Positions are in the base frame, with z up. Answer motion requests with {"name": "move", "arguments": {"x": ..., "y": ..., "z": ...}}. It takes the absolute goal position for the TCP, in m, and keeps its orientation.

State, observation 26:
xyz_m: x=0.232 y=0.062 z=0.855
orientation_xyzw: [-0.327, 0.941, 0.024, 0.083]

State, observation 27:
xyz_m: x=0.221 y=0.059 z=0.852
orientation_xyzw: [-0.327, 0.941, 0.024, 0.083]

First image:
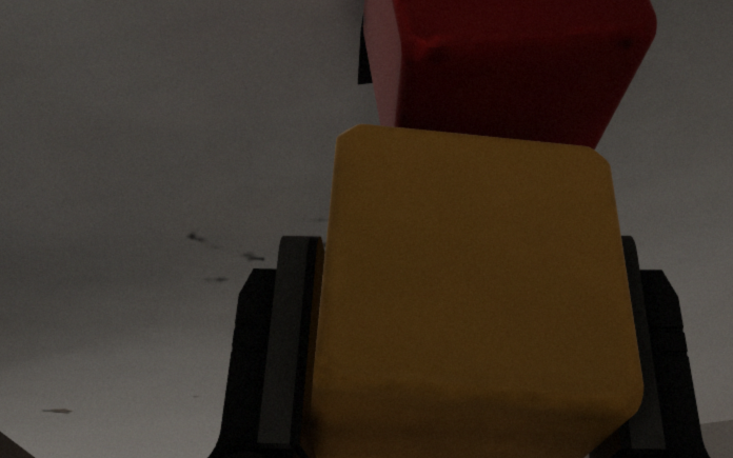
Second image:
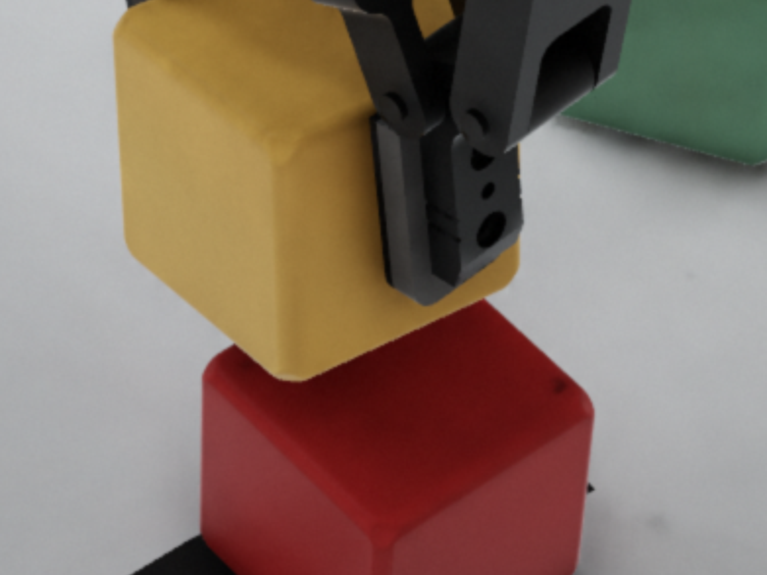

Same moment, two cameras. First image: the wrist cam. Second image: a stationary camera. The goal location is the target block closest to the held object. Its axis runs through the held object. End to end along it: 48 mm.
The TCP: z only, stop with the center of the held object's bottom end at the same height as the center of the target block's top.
{"name": "move", "arguments": {"x": 0.221, "y": 0.059, "z": 0.835}}

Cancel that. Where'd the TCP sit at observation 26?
x=0.232 y=0.062 z=0.855
